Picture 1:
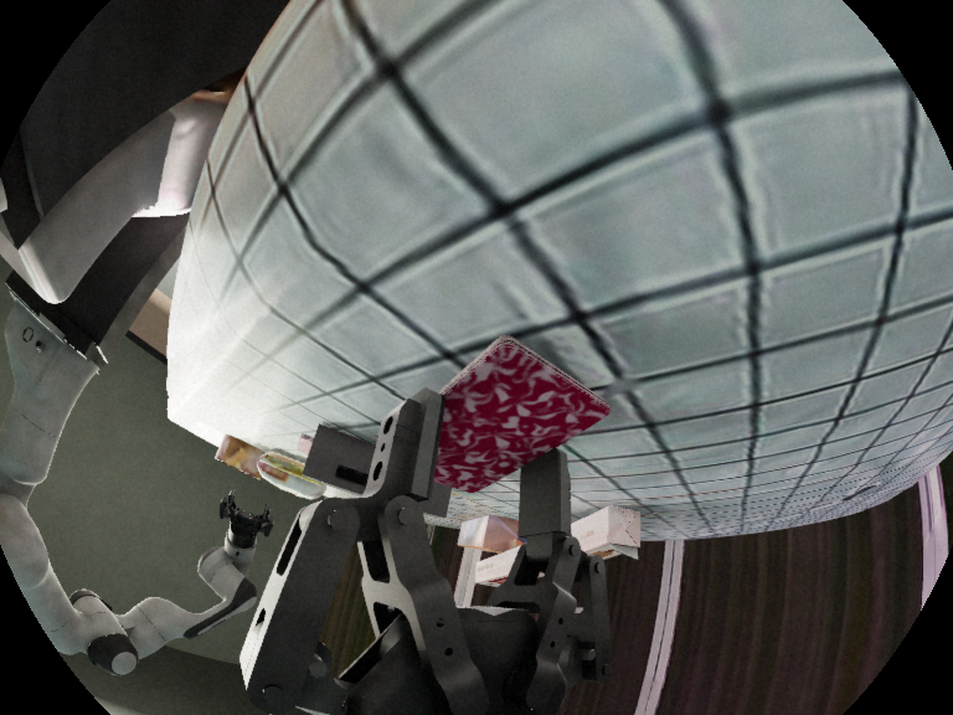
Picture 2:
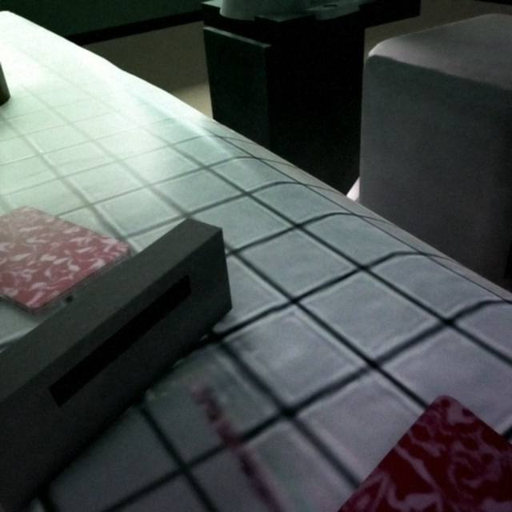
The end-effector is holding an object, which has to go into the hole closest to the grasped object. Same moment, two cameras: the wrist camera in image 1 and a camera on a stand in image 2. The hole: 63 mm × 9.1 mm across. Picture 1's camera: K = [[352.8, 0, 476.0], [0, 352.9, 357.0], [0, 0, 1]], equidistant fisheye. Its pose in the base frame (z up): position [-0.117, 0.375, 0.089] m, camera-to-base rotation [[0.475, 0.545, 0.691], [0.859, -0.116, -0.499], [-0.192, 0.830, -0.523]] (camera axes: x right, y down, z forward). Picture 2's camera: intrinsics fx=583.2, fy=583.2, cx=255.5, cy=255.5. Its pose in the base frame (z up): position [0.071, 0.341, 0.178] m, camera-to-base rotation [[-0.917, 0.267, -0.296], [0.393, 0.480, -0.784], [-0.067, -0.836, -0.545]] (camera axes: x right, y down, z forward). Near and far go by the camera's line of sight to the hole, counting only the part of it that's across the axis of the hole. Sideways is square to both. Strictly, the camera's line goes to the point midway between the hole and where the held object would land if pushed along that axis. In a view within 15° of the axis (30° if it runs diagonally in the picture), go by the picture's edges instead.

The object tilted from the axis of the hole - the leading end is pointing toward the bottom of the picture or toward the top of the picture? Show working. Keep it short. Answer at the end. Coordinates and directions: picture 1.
Leading end at (425, 474)
50 mm back along its center line: (493, 429)
If it were straight, that would be at (472, 460)
The difference has a component of 35.7 px toward the top of the picture
At about 2.57 px/mm, that's 35.7 / 2.57 = 13.9 mm
Its tail end leans asin(13.9 / 50) = 16° that way, so its leading end points toward the bottom of the picture
Answer: down

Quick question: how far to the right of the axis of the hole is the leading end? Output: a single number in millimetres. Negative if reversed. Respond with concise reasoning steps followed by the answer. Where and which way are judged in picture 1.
Leading end at (425, 474), hole at (378, 484)
Gap along the axis ≈ 89.5 mm
Pushed straight in, it lands at (382, 486)
Its miss has a component of 4.6 px to the right
Scale that way ≈ 1.36 px/mm
Offset = 4.6 / 1.36 = 3.4 mm
Answer: 3.4

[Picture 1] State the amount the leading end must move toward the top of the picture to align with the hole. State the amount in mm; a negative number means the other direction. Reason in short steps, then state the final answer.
Leading end at (425, 474), hole at (378, 484)
Gap along the axis ≈ 89.5 mm
Pushed straight in, it lands at (382, 486)
Its miss has a component of 1.7 px toward the bottom of the picture
Scale that way ≈ 1.37 px/mm
Offset = 1.7 / 1.37 = 1.2 mm
Answer: 1.2

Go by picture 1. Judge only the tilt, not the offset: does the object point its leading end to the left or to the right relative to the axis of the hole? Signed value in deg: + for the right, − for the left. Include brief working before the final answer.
Leading end at (425, 474)
50 mm back along its center line: (493, 429)
If it were straight, that would be at (472, 460)
The difference has a component of 25.3 px to the right
At about 2.34 px/mm, that's 25.3 / 2.34 = 10.8 mm
Its tail end leans asin(10.8 / 50) = 12° that way, so its leading end points to the left
Answer: -12

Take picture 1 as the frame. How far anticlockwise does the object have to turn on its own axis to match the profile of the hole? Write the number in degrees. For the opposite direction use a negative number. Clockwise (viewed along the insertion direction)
-1
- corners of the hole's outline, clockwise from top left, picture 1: (338, 464), (420, 490), (417, 501), (334, 476)
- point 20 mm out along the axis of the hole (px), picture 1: (384, 482)
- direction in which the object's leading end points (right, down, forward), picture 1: [-0.63, 0.57, 0.53]
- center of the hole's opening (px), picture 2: (129, 334)
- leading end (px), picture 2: (380, 461)
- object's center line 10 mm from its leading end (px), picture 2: (413, 492)
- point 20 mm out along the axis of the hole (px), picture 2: (175, 356)
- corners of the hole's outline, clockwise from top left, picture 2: (48, 388), (188, 273), (191, 293), (57, 409)
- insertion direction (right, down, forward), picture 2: [-0.83, -0.26, 0.50]
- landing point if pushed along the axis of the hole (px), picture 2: (121, 340)

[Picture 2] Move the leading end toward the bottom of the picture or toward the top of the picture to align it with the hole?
up

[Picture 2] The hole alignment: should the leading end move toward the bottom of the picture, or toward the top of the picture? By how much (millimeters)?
up, 2.6 mm
